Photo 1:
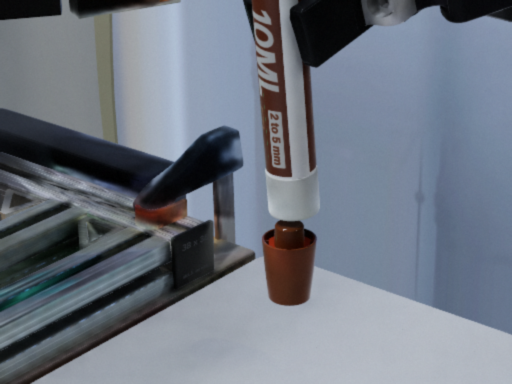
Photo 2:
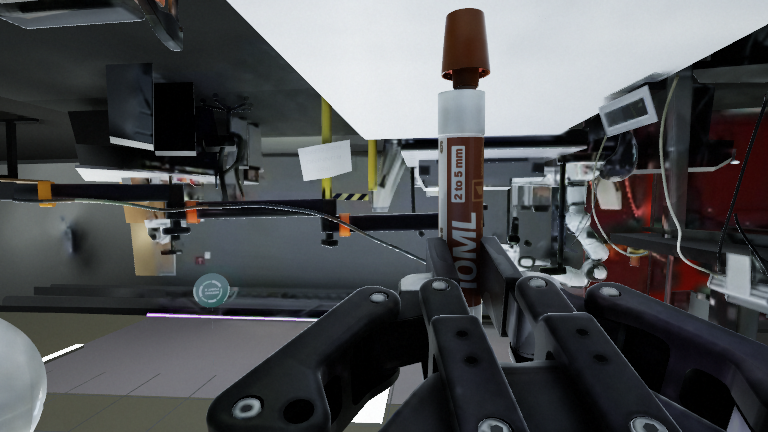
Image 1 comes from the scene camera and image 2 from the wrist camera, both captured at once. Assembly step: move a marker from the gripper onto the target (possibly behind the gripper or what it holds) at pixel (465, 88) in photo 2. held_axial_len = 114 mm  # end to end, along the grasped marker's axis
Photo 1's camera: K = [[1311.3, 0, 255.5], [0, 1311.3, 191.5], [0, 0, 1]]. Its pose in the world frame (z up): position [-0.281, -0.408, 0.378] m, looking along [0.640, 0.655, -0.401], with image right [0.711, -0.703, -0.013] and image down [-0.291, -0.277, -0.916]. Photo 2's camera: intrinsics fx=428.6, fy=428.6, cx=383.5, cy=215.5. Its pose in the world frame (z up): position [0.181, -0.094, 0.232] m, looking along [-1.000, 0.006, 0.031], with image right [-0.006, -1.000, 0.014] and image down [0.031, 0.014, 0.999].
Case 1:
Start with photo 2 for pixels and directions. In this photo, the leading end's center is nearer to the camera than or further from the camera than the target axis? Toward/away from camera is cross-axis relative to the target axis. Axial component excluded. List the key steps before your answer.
Photo 2: leading end at [461, 92], target at [465, 88]
Photo 1: leading end at [294, 209], target at [289, 223]
Let g be the gap along the axis, d the offset away from photo 2's camera, and s the offset to the right in photo 2
s ≈ -1.7 mm
In photo 2 it looks 1.4 mm out along the axis: 0.97 g + 0.25 d = 1.4
In photo 1 it looks 5.1 mm out along the axis: 0.91 g - 0.35 d - 0.24 s = 5.1
Solving: g = 2.9 mm, d = -5.8 mm
Answer: Nearer
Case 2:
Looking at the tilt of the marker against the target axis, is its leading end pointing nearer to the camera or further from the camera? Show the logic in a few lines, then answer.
If it were straight, the marker would be seen about 76° from end-on
It's seen about 82° from end-on
Its tail end leans 82 - 76 = 6° further from the camera, so its leading end points nearer to the camera
Answer: Nearer
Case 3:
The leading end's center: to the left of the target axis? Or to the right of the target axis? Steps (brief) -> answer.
Leading end at [461, 92], target at [465, 88]
Gap along the axis ≈ 3.0 mm
Pushed straight on, it lands at [461, 85]
Its miss has a component of 4.4 px to the left
Scale that way ≈ 2.65 px/mm
Offset = 4.4 / 2.65 = 1.7 mm
Answer: Left
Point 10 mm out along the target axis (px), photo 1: [289, 197]
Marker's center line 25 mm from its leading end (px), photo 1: [289, 144]
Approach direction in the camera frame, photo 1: [0.01, 0.92, 0.40]
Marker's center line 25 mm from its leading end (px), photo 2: [460, 159]
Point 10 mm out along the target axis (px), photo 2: [465, 114]
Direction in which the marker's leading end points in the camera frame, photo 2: [-0.02, -0.99, -0.13]
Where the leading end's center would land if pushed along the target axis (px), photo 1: [294, 216]
